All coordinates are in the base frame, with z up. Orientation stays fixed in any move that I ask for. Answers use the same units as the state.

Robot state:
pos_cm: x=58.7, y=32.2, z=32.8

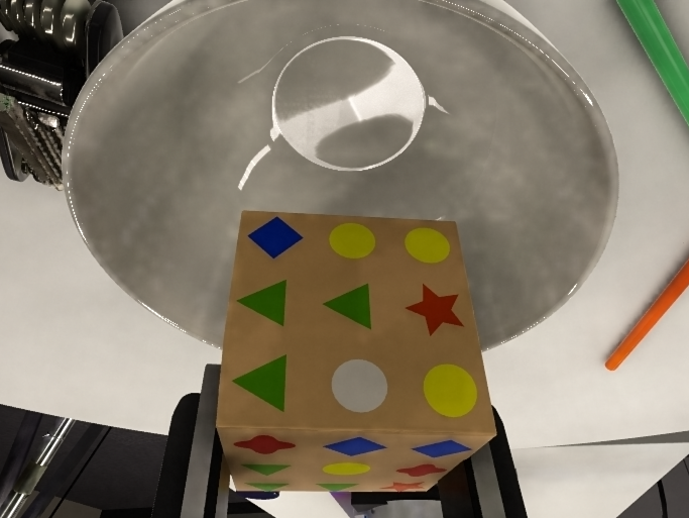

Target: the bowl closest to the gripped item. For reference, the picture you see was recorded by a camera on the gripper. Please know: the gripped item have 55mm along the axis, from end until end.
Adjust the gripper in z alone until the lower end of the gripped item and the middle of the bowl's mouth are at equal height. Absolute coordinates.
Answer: x=58.7, y=32.2, z=32.2
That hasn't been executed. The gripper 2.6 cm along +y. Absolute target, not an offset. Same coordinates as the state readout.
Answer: x=58.7, y=34.8, z=32.8
